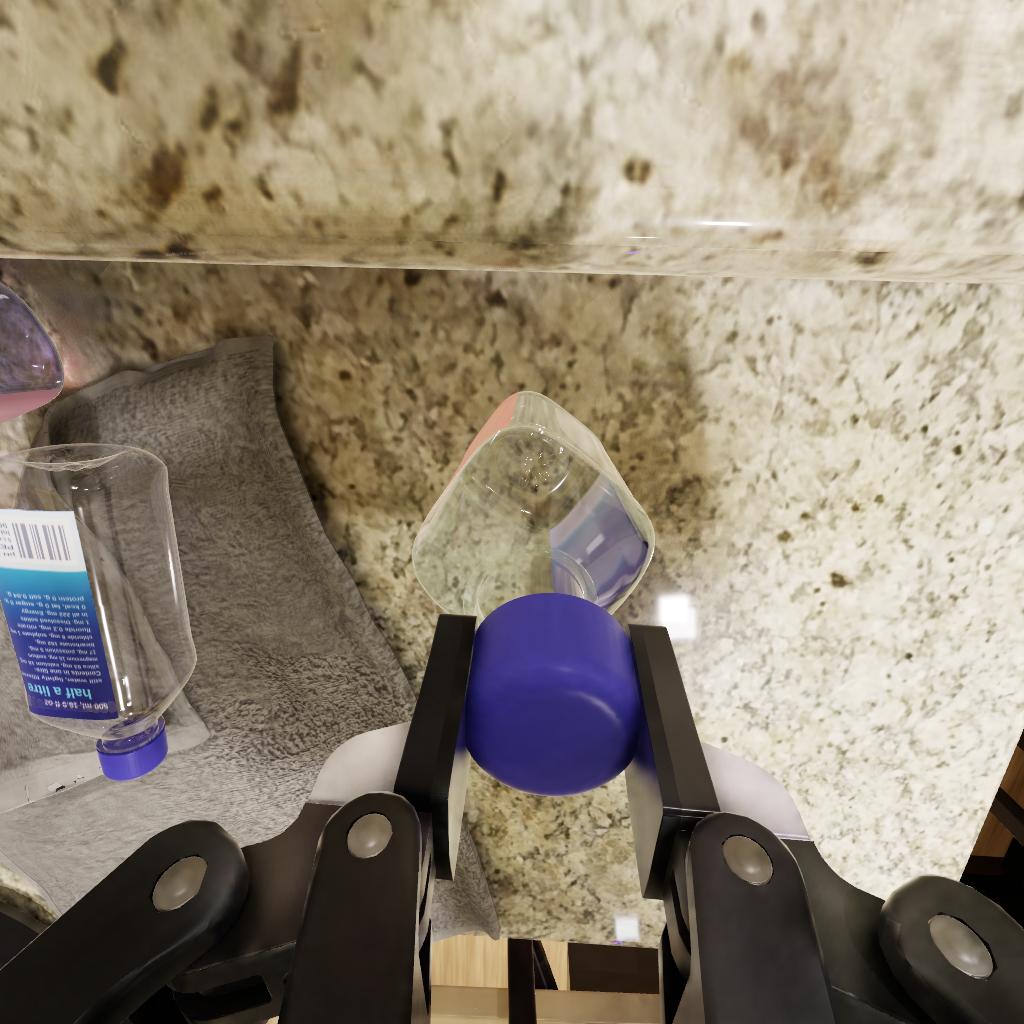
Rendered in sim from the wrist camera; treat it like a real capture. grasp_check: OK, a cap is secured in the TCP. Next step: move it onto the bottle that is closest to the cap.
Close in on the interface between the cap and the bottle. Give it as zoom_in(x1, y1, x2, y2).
zoom_in(450, 520, 740, 810)
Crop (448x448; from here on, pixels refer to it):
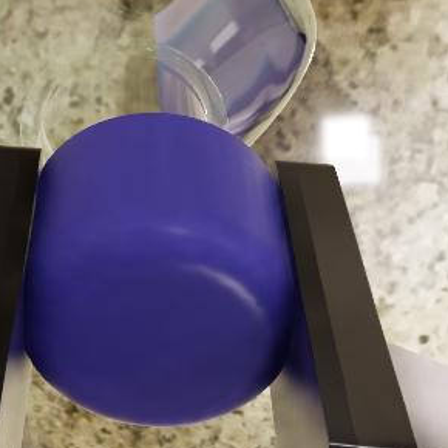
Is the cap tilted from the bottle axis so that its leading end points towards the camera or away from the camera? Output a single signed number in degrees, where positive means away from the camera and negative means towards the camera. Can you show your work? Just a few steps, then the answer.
If it were straight, the cap would be seen about 34° from end-on
It's seen about 41° from end-on
Its tail end leans 41 - 34 = 7° away from the camera, so its leading end points towards the camera
Answer: -7
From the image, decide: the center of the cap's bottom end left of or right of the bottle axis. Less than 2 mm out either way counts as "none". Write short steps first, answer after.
Leading end at (154, 214), bottle at (123, 186)
Gap along the axis ≈ 7.3 mm
Pushed straight on, it lands at (153, 182)
Its miss has a component of 30.2 px right
Scale that way ≈ 7.41 px/mm
Offset = 30.2 / 7.41 = 4.1 mm
Answer: right
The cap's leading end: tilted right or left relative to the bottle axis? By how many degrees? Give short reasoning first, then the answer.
Leading end at (154, 214)
20 mm back along its center line: (155, 346)
If it were straight, that would be at (160, 329)
The difference has a component of 4.9 px left
At about 9.74 px/mm, that's 4.9 / 9.74 = 0.5 mm
Its tail end leans asin(0.5 / 20) = 1° that way, so its leading end points right
Answer: 1° right
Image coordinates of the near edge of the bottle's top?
(121, 100)
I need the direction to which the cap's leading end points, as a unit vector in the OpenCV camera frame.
[0.06, -0.42, 0.90]
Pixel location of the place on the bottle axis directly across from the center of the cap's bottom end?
(122, 218)
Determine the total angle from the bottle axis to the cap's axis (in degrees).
7
